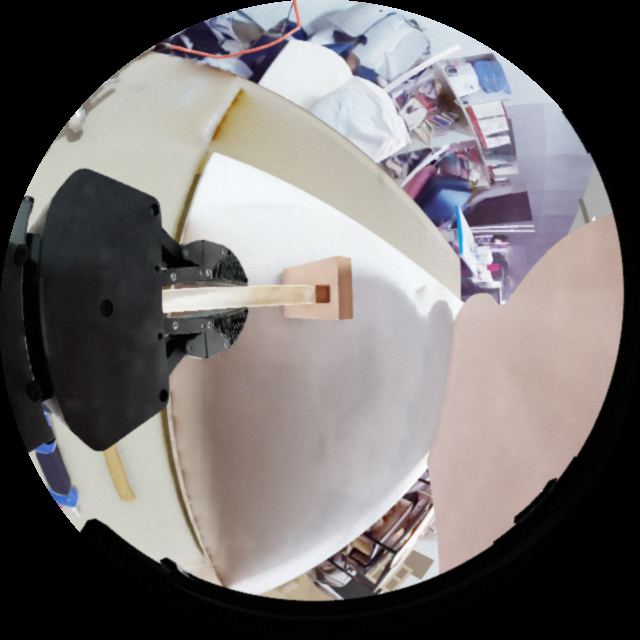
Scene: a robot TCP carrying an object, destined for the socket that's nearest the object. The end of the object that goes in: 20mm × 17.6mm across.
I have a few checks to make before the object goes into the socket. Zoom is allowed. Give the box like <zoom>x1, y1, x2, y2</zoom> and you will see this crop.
<zoom>240, 230, 350, 340</zoom>
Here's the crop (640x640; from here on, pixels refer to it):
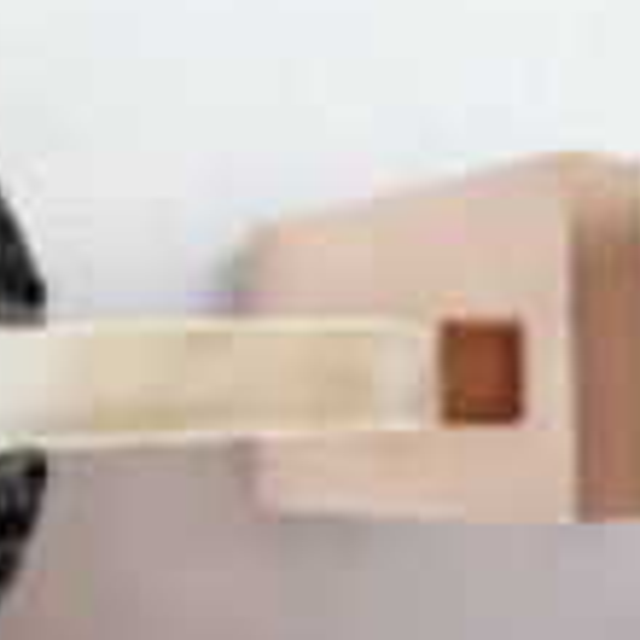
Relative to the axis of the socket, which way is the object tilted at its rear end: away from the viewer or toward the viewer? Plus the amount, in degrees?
away, 12°
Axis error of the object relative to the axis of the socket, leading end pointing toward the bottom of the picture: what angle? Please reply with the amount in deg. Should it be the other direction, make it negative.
-1
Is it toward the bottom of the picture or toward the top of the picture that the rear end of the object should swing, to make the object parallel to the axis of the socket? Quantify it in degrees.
up, 1°
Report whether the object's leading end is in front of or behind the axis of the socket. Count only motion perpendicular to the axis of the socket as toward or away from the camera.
behind
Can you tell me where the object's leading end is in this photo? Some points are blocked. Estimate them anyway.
(402, 373)
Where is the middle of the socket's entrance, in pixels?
(479, 370)
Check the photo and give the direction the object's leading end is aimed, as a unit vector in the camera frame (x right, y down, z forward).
[0.86, -0.06, 0.51]
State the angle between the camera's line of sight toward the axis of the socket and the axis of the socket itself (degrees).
47°
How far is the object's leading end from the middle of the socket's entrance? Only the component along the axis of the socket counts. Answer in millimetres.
5 mm
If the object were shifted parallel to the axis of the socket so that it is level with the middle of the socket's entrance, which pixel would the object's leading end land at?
(423, 373)
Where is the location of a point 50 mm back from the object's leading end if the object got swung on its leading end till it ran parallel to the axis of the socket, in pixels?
(152, 373)
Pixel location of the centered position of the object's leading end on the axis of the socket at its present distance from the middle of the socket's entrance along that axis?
(459, 370)
